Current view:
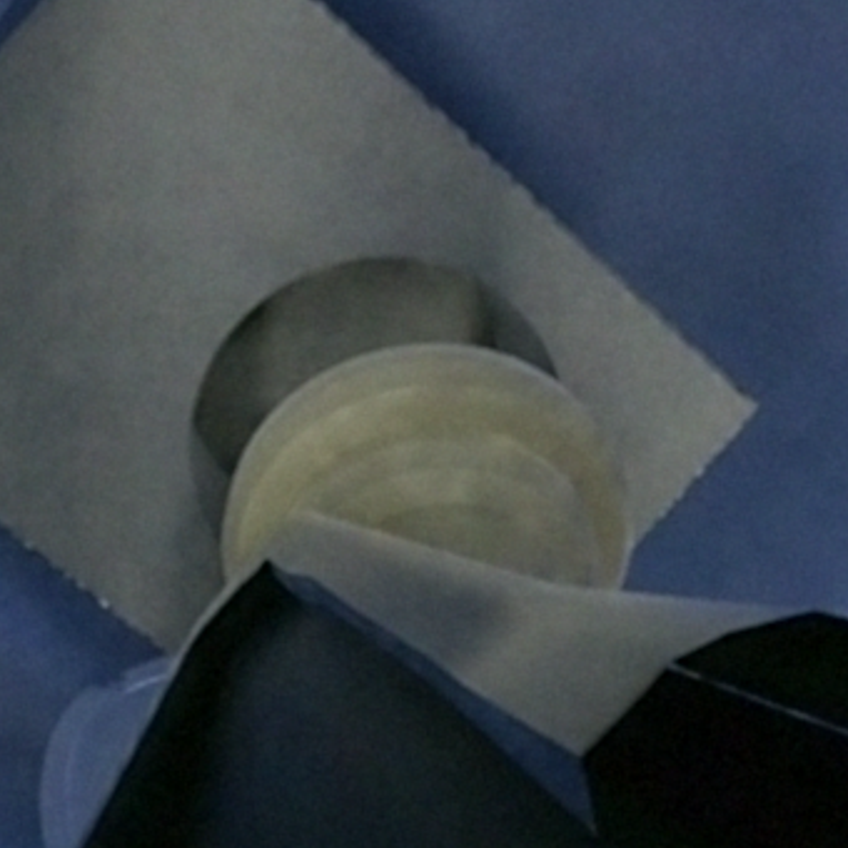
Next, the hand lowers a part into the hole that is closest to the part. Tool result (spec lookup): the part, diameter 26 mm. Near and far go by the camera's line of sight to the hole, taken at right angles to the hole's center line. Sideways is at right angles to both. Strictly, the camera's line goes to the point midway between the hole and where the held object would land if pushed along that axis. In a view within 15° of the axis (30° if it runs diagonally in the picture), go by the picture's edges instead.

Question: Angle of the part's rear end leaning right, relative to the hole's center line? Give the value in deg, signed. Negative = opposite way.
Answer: -8
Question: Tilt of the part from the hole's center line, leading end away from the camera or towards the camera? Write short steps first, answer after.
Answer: Leading end at [425, 522]
10 mm back along its center line: [441, 605]
If it were straight, that would be at [458, 584]
The difference has a component of 12.4 px away from the camera
At about 15.0 px/mm, that's 12.4 / 15.0 = 0.8 mm
Its rear end leans asin(0.8 / 10) = 5° that way, so its leading end points towards the camera
Answer: Towards
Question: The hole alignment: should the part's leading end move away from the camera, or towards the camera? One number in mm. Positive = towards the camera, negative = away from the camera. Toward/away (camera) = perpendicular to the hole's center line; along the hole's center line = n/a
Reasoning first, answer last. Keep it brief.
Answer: Leading end at [425, 522], hole at [381, 443]
Gap along the axis ≈ 21.5 mm
Pushed straight in, it lands at [373, 425]
Its miss has a component of 20.2 px towards the camera
Scale that way ≈ 11.72 px/mm
Offset = 20.2 / 11.72 = 1.7 mm
Answer: -1.7
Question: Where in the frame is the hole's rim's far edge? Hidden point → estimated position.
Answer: [461, 594]
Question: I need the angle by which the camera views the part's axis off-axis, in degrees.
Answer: 30
